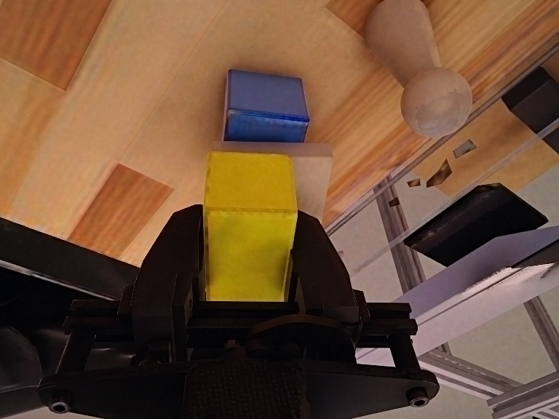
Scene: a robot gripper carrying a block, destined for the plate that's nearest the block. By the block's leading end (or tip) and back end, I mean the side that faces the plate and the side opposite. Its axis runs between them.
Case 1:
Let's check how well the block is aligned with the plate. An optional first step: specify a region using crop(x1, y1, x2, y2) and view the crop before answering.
crop(120, 70, 450, 400)
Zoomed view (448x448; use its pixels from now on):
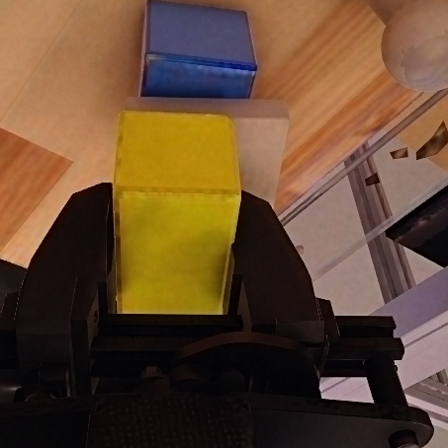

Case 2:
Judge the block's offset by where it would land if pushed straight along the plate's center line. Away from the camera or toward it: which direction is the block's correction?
Toward the camera.

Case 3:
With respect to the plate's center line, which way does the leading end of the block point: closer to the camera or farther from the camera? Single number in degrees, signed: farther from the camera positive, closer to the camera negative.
1

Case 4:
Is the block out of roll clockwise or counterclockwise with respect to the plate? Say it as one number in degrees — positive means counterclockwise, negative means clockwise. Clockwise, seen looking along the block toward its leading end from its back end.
-1

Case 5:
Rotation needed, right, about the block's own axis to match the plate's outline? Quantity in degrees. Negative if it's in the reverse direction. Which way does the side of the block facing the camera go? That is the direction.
-1

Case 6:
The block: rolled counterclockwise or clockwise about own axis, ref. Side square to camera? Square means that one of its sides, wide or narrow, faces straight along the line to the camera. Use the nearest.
Clockwise

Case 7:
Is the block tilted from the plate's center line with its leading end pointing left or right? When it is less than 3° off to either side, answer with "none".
none
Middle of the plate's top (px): (203, 180)
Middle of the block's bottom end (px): (172, 196)
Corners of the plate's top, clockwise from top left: (123, 115), (292, 118), (269, 232), (128, 232)
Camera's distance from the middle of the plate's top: 17.8 cm
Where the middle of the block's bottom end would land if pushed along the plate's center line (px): (172, 184)
